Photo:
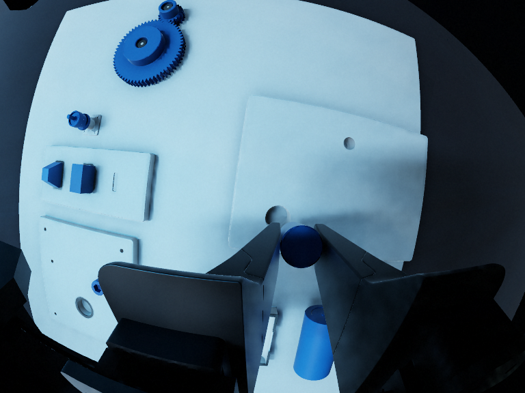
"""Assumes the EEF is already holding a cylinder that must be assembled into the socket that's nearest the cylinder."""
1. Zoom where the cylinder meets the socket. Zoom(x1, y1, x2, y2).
zoom(240, 190, 350, 300)
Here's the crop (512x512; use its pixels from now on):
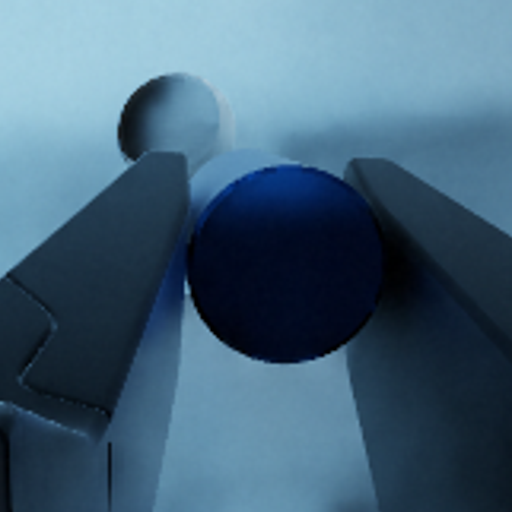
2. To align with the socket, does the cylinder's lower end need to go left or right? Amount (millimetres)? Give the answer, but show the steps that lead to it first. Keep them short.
Leading end at (246, 213), socket at (177, 132)
Gap along the axis ≈ 27.4 mm
Pushed straight in, it lands at (211, 172)
Its miss has a component of 35.0 px right
Scale that way ≈ 6.88 px/mm
Offset = 35.0 / 6.88 = 5.1 mm
Answer: left, 5.1 mm
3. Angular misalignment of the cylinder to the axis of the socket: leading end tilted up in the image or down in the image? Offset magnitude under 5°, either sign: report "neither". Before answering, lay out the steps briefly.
Leading end at (246, 213)
30 mm back along its center line: (267, 240)
If it were straight, that would be at (303, 280)
The difference has a component of 40.5 px up in the image
At about 10.16 px/mm, that's 40.5 / 10.16 = 4.0 mm
Its back end leans asin(4.0 / 30) = 8° that way, so its leading end points down in the image
Answer: down
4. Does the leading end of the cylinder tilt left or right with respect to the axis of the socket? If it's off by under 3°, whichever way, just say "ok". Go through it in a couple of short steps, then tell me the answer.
Leading end at (246, 213)
30 mm back along its center line: (267, 240)
If it were straight, that would be at (303, 280)
The difference has a component of 36.7 px left
At about 10.35 px/mm, that's 36.7 / 10.35 = 3.5 mm
Its back end leans asin(3.5 / 30) = 7° that way, so its leading end points right
Answer: right
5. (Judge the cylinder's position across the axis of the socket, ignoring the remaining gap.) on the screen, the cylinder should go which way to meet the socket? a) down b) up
b
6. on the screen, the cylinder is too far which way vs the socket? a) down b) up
a
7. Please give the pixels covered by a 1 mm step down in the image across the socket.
6.9
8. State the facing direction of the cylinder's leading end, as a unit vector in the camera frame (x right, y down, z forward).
[0.06, 0.08, 1.00]
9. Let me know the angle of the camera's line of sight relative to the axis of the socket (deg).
11°
